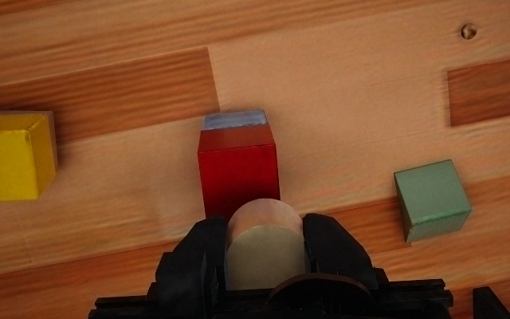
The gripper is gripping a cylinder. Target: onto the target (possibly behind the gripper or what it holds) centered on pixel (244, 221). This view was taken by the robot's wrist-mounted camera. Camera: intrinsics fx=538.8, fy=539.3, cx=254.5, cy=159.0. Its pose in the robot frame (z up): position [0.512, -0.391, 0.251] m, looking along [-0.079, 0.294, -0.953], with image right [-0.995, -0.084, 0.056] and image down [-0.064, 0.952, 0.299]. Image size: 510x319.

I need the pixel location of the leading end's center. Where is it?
(265, 234)
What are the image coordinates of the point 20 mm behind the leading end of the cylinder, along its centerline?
(269, 255)
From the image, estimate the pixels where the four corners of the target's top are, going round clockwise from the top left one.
(196, 151), (275, 143), (288, 284), (215, 292)
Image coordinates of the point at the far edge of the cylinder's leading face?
(269, 271)
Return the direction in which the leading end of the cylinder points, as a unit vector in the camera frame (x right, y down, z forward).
[-0.06, -0.21, 0.98]
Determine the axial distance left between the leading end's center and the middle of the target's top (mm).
8.0
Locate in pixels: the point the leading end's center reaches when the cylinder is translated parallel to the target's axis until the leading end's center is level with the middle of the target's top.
(263, 226)
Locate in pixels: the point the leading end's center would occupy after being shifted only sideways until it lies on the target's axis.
(245, 229)
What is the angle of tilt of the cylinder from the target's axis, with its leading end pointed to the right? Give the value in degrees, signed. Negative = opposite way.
-0.7
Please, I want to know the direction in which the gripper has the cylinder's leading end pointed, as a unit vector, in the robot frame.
[-0.01, 0.10, -1.00]
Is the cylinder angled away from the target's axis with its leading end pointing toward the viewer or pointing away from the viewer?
away
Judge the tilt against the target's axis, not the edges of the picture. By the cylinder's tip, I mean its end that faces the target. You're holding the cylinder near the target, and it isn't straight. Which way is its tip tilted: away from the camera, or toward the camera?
away
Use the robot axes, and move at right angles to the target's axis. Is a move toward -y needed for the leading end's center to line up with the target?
yes
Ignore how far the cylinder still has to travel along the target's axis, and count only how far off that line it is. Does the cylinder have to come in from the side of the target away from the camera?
Yes
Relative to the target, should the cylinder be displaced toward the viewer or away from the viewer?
Toward the viewer
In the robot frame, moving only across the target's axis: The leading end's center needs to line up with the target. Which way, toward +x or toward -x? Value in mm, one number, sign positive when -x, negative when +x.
-7.7
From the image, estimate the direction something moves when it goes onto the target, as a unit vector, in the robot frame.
[0.00, 0.00, -1.00]
